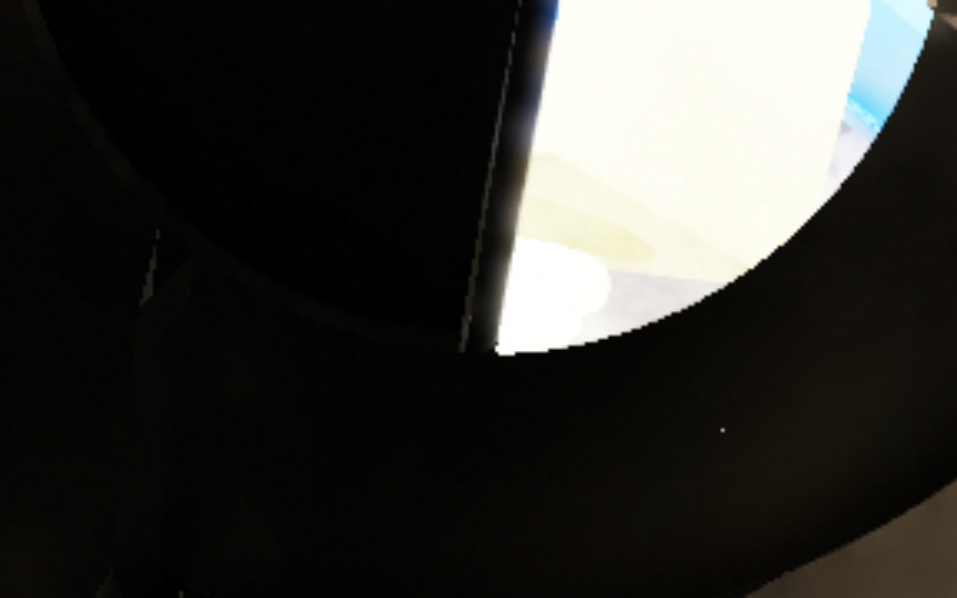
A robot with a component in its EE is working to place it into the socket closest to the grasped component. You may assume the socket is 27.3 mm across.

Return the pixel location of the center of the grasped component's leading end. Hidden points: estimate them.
(523, 260)
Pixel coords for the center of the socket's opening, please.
(562, 226)
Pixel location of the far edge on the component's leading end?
(519, 279)
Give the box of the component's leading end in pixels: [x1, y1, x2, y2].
[437, 233, 610, 283]
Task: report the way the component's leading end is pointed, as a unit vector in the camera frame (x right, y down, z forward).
[0.15, -0.93, 0.33]
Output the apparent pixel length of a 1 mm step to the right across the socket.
7.1
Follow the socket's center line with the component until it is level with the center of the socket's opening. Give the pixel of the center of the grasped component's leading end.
(537, 218)
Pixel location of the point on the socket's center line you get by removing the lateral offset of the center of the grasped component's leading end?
(547, 268)
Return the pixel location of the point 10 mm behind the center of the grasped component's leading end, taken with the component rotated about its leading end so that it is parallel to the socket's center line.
(499, 328)
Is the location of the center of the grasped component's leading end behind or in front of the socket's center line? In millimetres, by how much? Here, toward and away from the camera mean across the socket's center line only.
Hard to tell from this view: somewhere between 3 mm in front and 8 mm behind. A closer look or another angle would help.
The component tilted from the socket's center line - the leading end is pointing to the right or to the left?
left
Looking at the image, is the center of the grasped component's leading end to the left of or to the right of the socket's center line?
left
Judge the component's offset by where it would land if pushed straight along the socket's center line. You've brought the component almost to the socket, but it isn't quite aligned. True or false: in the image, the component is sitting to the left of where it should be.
True
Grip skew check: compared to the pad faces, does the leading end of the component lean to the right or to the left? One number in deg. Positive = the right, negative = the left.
0
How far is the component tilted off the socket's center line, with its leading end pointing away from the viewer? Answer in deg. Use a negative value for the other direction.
5
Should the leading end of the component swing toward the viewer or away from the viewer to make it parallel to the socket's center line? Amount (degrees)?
toward, 5°
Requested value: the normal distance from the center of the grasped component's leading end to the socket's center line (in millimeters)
4 mm
